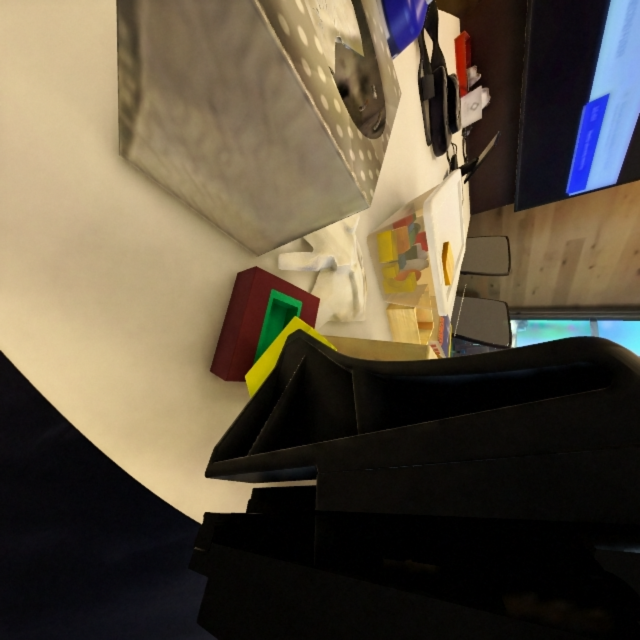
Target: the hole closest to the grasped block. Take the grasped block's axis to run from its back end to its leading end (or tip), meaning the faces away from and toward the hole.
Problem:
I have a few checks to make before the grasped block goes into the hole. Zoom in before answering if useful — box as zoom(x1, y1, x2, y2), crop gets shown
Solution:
zoom(180, 230, 390, 440)
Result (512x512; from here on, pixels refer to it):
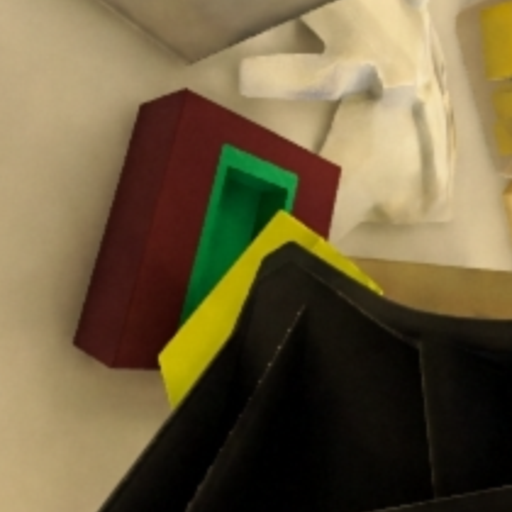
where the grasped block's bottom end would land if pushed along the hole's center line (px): (212, 293)
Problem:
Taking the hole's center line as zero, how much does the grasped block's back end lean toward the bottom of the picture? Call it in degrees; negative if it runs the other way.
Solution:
19
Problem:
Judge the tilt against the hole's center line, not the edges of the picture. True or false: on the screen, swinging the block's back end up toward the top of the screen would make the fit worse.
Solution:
False
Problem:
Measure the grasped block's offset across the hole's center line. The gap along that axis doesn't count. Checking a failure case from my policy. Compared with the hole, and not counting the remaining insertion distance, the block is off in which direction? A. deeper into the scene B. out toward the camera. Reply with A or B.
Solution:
B
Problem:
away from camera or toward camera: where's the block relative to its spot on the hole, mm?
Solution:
toward camera, 9.7 mm
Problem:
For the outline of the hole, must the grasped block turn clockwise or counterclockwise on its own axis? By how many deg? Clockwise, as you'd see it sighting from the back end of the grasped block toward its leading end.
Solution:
counterclockwise, 19°
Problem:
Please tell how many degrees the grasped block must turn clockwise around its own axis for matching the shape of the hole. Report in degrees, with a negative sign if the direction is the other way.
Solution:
-19
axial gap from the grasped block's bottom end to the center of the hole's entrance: 25.0 mm
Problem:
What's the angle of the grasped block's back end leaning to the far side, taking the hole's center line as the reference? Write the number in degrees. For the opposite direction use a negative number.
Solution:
-13
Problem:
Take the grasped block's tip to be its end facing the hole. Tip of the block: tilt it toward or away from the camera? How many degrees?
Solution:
Toward, 13°
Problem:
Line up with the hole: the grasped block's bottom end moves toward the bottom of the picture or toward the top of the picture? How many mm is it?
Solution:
up, 17.0 mm
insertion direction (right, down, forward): [-0.73, -0.02, 0.68]
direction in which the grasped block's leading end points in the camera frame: [-0.48, -0.28, 0.83]
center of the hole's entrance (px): (243, 252)
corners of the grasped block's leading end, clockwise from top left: (279, 207), (337, 256), (228, 391), (156, 356)
